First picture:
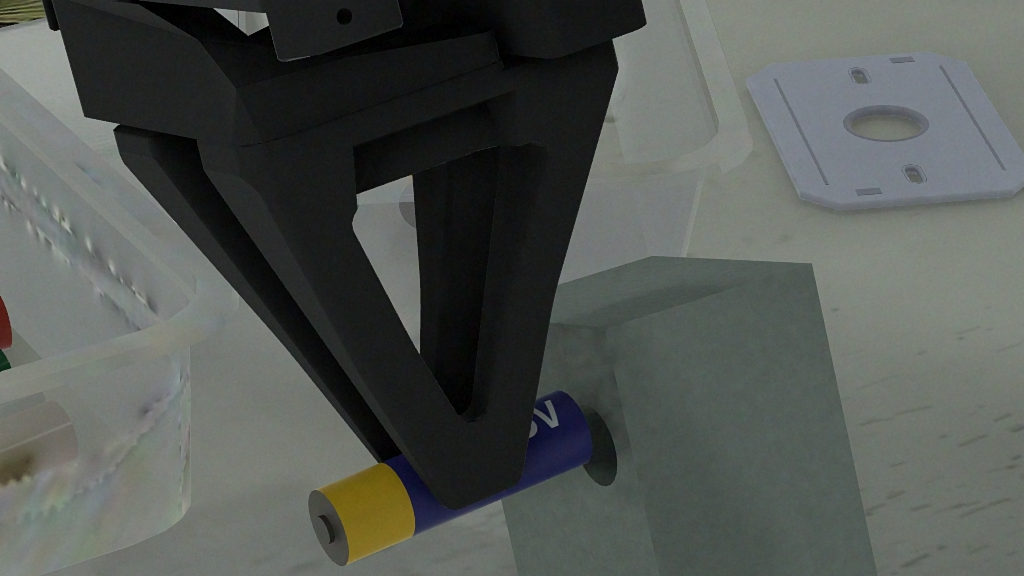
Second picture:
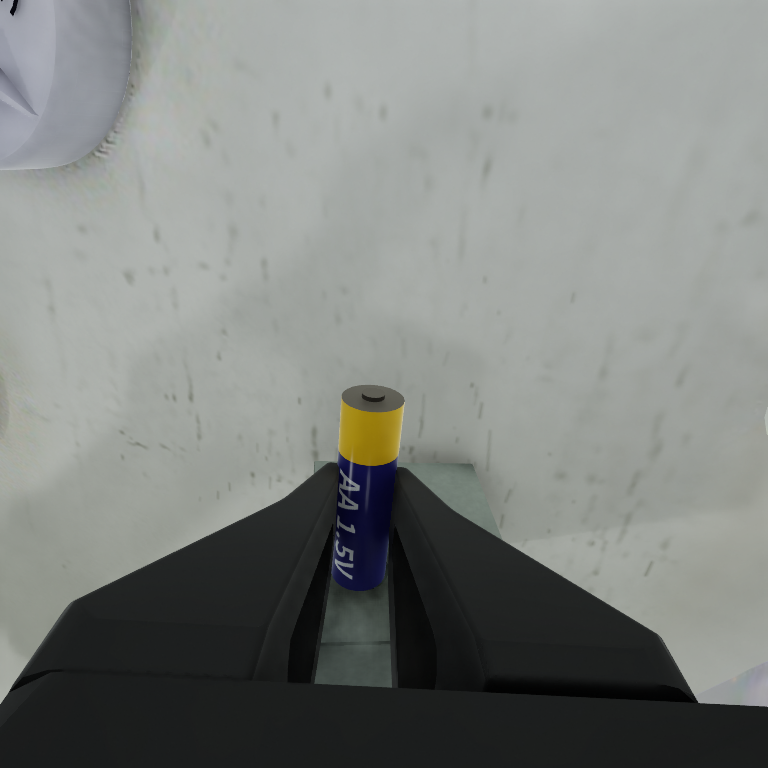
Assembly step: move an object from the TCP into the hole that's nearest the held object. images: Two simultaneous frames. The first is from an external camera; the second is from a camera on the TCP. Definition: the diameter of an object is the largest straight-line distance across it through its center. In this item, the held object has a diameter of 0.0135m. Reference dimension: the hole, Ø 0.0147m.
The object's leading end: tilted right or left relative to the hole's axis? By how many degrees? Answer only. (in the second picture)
0 deg
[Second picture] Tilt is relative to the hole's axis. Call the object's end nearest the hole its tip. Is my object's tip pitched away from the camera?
No.
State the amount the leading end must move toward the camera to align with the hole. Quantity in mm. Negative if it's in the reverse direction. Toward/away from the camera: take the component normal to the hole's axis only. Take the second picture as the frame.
-4.8
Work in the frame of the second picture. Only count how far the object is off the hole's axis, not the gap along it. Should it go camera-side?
No.
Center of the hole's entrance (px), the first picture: (594, 445)
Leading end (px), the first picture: (572, 426)
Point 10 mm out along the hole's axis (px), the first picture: (545, 462)
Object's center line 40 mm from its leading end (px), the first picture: (372, 509)
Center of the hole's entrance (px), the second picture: (360, 567)
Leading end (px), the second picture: (358, 571)
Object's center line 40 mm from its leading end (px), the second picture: (370, 432)
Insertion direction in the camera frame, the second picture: [-0.09, 0.88, 0.47]
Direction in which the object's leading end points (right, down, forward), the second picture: [-0.09, 0.91, 0.40]
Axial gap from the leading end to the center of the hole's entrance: 4.1 mm
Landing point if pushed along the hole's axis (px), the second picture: (357, 582)
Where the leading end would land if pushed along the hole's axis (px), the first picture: (592, 420)
